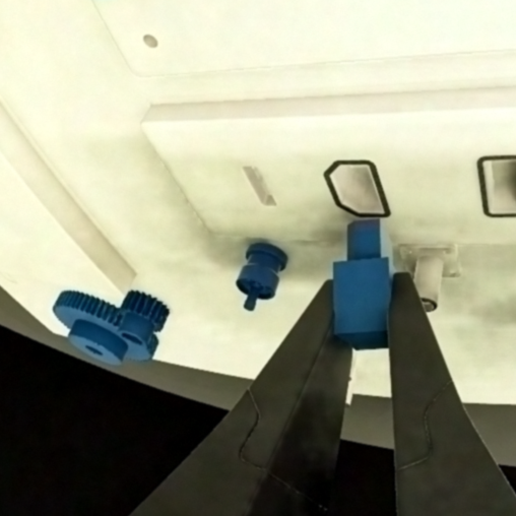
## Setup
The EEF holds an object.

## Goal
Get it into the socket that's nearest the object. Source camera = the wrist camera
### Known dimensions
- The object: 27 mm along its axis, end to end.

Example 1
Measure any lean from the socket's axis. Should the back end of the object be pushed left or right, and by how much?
Left, 14°
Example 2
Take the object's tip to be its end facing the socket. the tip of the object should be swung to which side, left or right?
right
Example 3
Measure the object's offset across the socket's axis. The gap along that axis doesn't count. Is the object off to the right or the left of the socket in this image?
The right
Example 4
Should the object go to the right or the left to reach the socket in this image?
The left
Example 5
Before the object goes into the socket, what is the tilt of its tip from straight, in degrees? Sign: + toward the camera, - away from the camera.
+11°
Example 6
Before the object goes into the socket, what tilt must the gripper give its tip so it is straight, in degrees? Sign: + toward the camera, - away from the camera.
-11°
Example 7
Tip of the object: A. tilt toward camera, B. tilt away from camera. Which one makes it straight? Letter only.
B
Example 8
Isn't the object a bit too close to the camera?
Yes
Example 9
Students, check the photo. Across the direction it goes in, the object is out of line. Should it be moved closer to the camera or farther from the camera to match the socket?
Farther
